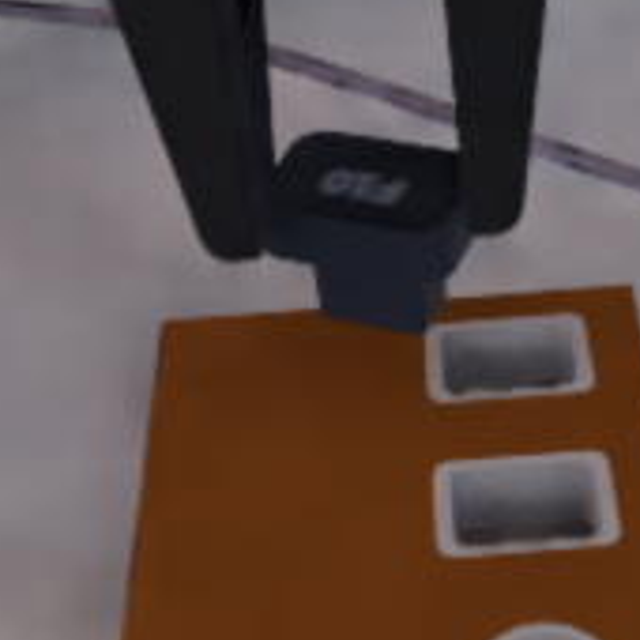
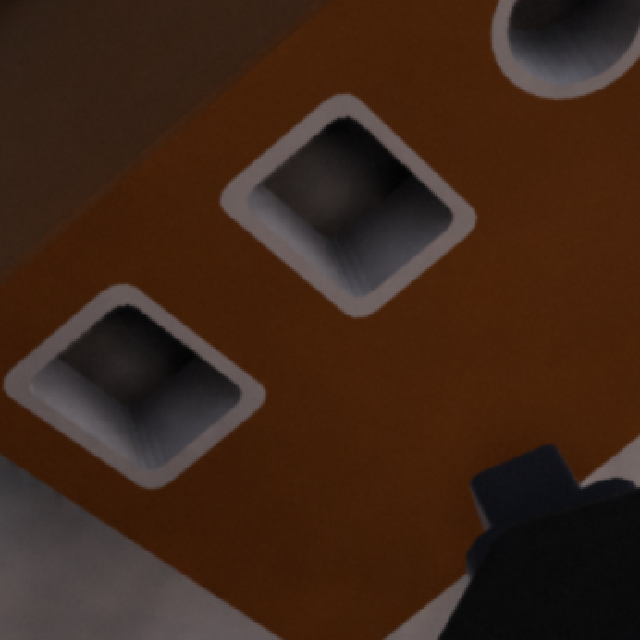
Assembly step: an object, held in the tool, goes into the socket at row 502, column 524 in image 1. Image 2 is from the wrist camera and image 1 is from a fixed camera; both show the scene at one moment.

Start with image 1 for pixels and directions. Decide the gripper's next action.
Roll the object 24° counterclockwise, as seen from its back end. Shift the object 9.6 mm right and 1.5 mm toward the camera. Then slide it straight in.
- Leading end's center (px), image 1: x=384, y=303
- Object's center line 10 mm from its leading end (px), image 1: x=370, y=196
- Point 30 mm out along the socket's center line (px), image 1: x=509, y=199
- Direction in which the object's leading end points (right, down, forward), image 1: [0.08, 0.80, 0.60]
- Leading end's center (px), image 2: x=526, y=509
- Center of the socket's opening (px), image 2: x=351, y=210
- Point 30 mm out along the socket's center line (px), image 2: x=502, y=526
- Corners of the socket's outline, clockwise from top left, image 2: x=237, y=201, x=345, y=109, x=460, y=218, x=357, y=303
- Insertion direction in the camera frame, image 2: [-0.33, -0.59, 0.74]
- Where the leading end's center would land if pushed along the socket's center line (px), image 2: x=426, y=306
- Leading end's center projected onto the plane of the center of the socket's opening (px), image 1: x=404, y=498
